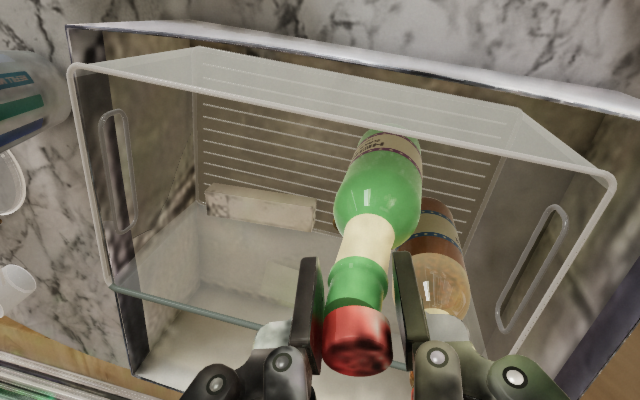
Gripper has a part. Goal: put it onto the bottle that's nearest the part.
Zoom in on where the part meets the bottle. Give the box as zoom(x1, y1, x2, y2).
zoom(280, 280, 400, 400)
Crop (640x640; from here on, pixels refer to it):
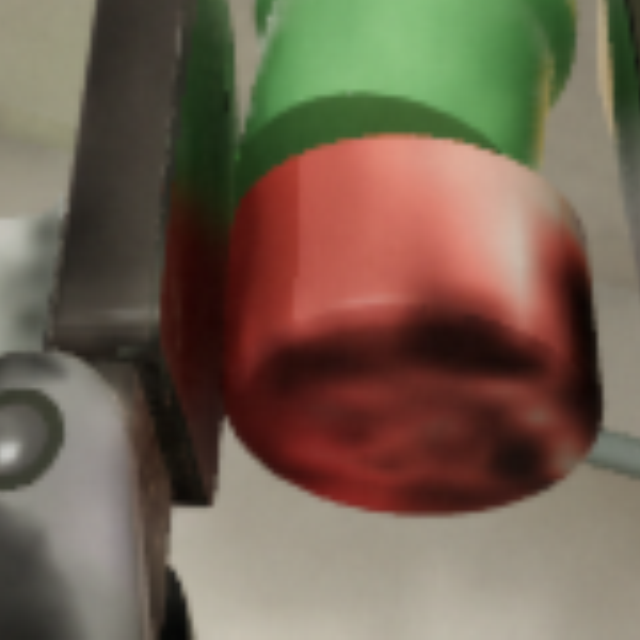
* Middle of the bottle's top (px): (380, 209)
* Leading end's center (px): (407, 246)
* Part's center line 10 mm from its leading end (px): (406, 381)
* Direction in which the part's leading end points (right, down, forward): [0.09, -0.60, 0.80]
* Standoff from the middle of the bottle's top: 2.6 mm
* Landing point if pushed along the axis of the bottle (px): (411, 218)

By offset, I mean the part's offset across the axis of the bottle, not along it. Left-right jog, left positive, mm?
2.2 mm

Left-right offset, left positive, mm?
-2.2 mm

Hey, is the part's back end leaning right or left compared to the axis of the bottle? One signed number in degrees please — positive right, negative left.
7

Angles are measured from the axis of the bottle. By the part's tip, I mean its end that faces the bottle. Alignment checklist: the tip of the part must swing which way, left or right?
right

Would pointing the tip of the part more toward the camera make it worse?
Yes
